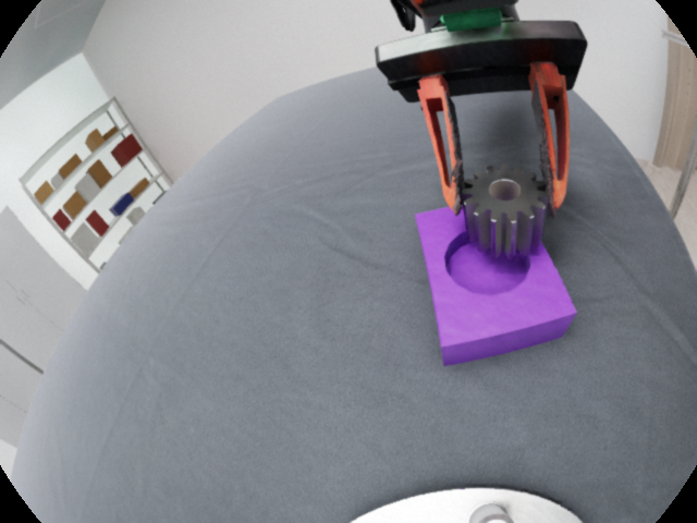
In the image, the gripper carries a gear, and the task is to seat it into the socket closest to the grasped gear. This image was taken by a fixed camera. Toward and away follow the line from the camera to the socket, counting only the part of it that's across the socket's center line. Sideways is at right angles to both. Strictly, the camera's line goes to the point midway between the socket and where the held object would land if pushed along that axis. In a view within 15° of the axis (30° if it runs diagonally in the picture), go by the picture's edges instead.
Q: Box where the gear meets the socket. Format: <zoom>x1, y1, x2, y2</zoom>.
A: <zoom>400, 130, 600, 330</zoom>
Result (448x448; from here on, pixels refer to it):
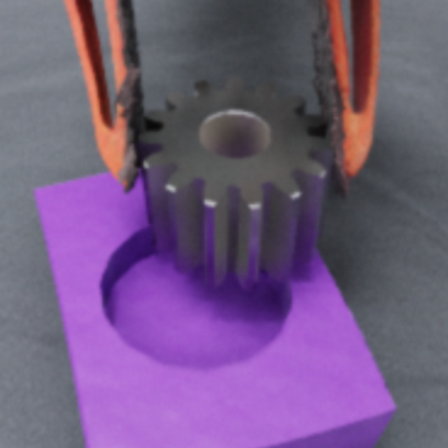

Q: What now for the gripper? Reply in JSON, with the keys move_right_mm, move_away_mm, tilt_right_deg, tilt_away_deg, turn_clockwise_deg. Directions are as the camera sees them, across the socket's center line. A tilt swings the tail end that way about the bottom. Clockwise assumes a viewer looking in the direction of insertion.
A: {"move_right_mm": -8.5, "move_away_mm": -14.4, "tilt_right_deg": 2, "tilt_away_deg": 3, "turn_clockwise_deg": 0}

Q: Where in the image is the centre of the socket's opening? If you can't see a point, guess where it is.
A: (196, 285)

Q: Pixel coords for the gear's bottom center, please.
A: (235, 220)

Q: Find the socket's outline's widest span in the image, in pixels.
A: 192

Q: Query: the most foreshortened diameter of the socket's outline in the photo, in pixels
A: 152

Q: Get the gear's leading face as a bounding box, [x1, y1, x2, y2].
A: [148, 160, 320, 291]

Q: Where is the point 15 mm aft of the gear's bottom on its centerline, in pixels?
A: (235, 171)

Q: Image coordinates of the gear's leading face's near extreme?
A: (233, 292)

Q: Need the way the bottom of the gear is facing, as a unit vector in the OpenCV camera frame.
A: [0.39, 0.61, 0.69]

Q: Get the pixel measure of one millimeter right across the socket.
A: 4.2

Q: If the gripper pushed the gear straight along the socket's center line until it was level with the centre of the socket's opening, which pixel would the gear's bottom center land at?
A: (233, 243)

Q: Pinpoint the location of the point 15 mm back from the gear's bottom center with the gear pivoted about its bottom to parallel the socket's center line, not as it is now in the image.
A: (238, 169)

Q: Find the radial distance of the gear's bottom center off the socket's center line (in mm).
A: 16.7
